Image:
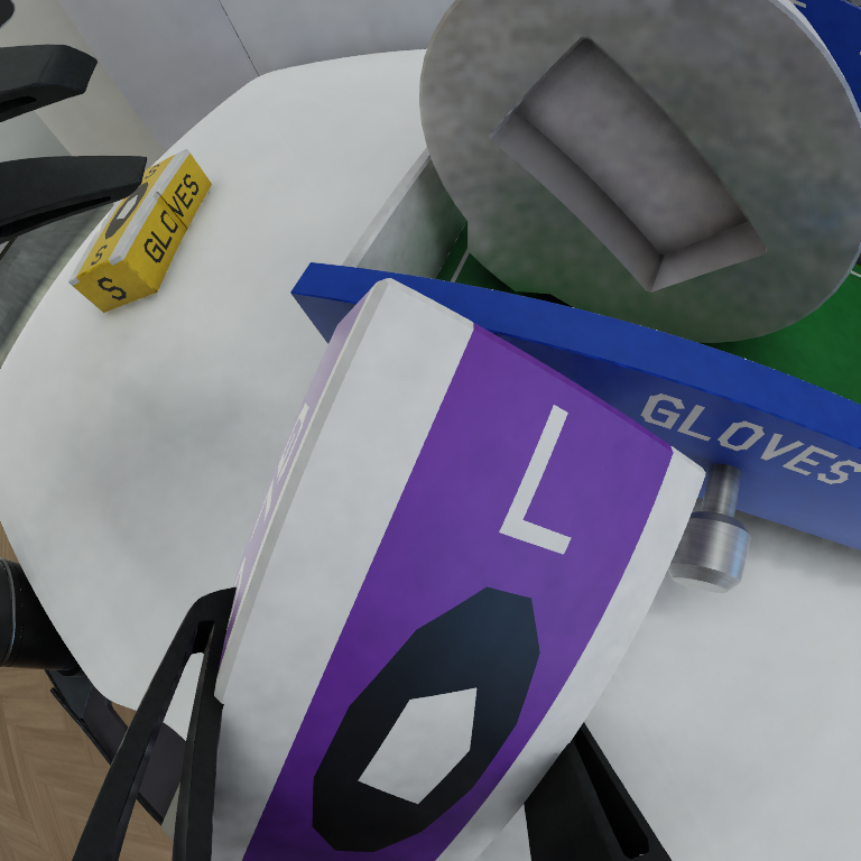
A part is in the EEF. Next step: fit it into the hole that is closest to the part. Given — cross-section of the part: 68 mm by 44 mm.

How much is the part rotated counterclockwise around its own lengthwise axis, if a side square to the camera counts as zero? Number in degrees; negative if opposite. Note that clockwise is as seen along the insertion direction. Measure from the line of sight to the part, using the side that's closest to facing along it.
-28

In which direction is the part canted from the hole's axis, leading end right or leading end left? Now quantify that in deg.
6° left

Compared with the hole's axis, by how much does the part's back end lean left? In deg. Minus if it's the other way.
-6

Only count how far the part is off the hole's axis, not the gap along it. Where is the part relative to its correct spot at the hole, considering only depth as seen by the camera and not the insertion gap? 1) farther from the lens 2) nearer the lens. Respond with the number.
1

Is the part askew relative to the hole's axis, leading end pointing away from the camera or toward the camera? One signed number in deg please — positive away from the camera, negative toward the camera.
-13

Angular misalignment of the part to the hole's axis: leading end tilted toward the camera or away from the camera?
Toward

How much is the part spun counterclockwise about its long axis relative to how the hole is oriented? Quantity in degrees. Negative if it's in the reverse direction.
-1

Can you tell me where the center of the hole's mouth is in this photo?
(628,182)

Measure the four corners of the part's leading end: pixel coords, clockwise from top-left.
(383,271), (710,471), (576,441), (339,320)

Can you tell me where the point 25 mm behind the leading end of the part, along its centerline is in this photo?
(467,512)

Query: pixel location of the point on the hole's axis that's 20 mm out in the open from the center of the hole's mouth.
(607,225)

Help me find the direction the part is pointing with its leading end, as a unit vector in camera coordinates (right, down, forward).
[0.40, -0.92, 0.03]

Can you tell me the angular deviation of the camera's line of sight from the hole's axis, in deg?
36

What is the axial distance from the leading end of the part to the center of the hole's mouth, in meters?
0.0661

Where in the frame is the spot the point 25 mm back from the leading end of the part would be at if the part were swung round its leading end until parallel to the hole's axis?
(454,505)

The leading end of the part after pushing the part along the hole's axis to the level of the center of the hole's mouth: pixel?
(622,192)

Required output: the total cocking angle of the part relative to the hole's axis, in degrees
14
